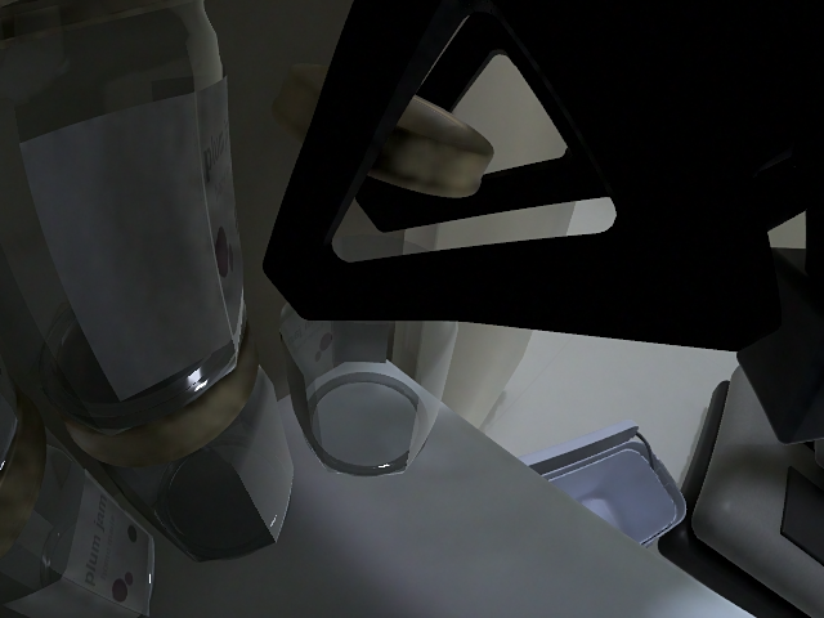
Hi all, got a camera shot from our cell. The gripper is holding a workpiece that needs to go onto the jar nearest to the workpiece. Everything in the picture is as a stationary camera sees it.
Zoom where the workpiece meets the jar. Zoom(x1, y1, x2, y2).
zoom(210, 0, 560, 350)
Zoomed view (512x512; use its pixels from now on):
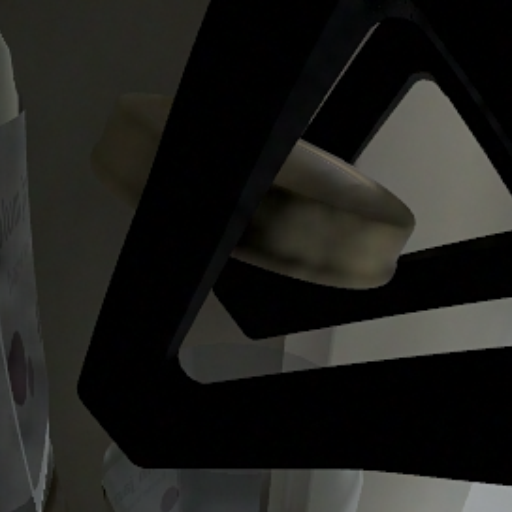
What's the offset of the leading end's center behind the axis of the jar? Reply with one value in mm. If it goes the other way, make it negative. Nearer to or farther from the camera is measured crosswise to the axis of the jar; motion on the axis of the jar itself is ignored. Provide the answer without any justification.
0.3
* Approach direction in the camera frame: [-0.10, 0.79, 0.61]
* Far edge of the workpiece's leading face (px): (250, 170)
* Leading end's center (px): (246, 204)
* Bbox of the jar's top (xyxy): [118, 342, 353, 473]
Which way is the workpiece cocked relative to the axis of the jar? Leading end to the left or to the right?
Left
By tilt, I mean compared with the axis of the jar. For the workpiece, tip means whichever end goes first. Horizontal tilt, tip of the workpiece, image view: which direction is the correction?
Right
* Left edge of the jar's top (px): (119, 392)
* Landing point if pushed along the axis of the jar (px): (234, 396)
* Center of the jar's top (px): (236, 397)
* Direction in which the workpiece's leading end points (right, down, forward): [-0.41, 0.71, 0.57]
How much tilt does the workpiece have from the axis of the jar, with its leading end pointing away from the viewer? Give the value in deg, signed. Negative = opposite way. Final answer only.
2
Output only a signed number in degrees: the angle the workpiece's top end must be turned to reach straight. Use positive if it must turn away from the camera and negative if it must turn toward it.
2
